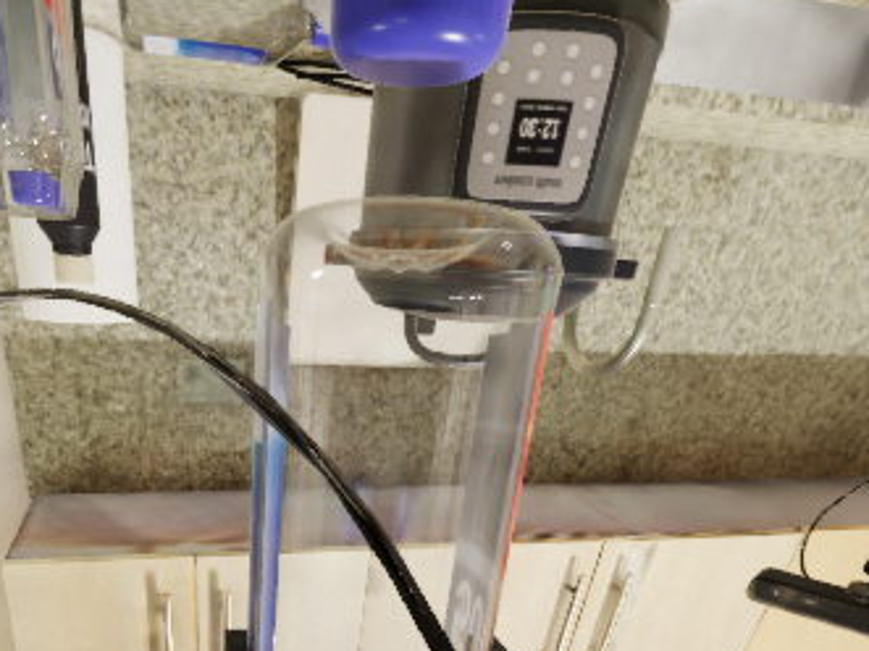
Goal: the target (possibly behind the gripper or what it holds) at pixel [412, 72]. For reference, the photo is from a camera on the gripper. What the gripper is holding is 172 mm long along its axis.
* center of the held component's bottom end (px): [405, 227]
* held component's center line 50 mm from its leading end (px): [380, 463]
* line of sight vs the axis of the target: 78°
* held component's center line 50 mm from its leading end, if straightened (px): [376, 457]
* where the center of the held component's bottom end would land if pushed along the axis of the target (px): [422, 90]
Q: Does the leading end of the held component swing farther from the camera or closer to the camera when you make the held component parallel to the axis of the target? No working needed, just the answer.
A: closer
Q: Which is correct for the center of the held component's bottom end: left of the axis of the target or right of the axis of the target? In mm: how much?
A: right, 2.3 mm
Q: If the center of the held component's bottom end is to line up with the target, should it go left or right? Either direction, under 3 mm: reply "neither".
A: neither
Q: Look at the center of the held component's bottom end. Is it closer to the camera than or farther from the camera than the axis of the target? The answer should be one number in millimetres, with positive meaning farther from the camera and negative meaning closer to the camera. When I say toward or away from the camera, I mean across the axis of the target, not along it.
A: 13.2
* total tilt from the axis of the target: 10°
